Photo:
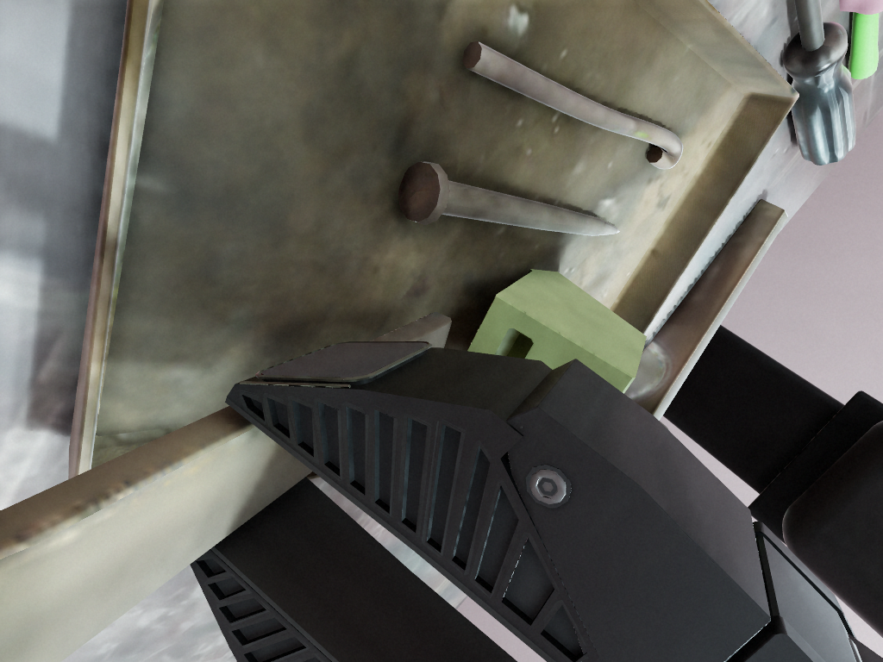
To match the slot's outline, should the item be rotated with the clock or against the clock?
with
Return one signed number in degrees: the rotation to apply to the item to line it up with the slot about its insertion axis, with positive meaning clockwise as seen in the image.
9
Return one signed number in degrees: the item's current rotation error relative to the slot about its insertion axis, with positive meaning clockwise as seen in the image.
-9
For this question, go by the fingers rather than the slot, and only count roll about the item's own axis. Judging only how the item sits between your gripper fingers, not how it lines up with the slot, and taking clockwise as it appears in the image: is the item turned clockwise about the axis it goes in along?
No
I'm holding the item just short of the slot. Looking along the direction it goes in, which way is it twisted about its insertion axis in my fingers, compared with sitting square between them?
Counterclockwise
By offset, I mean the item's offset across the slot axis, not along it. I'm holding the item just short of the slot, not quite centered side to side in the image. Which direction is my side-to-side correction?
Rightward.
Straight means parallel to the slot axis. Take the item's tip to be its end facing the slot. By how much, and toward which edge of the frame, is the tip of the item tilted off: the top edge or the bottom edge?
2° toward the bottom edge
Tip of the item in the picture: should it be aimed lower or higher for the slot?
higher
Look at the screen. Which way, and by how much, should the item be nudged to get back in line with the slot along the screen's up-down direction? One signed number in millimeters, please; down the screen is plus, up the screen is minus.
+7.2 mm
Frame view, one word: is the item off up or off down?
up
